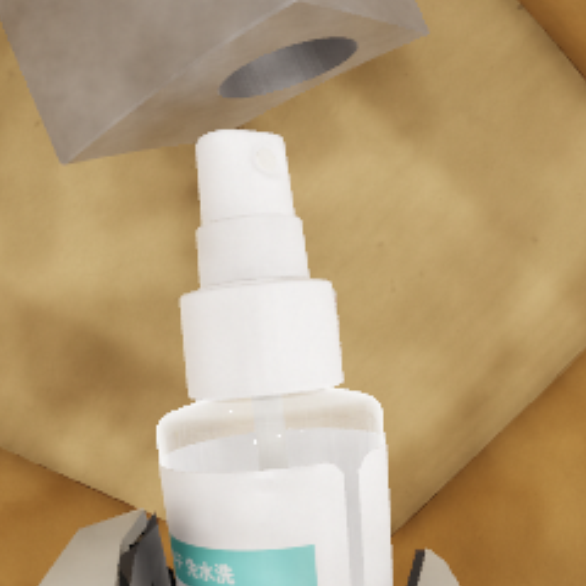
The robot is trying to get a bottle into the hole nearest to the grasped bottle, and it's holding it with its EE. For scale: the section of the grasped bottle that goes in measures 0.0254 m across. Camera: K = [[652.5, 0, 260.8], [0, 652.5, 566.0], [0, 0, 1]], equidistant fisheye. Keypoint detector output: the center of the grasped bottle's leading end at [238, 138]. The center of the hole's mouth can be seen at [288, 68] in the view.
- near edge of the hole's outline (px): [283, 47]
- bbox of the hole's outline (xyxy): [218, 37, 358, 98]
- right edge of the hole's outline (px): [357, 46]
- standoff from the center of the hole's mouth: 11.7 mm
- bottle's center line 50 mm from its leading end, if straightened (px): [340, 399]
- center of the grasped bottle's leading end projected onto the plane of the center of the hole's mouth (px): [214, 80]
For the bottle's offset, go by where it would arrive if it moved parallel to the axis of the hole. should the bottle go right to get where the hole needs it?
yes
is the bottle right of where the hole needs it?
no
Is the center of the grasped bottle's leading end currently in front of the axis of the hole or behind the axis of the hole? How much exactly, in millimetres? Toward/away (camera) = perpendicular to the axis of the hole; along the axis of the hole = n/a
in front, 9.4 mm
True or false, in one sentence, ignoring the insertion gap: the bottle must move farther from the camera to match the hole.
True, it must move farther from the camera.
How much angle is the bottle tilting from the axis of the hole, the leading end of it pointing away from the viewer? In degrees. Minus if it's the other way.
7
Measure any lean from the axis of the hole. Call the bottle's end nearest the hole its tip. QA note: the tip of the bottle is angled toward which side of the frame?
Right
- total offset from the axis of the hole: 15.9 mm
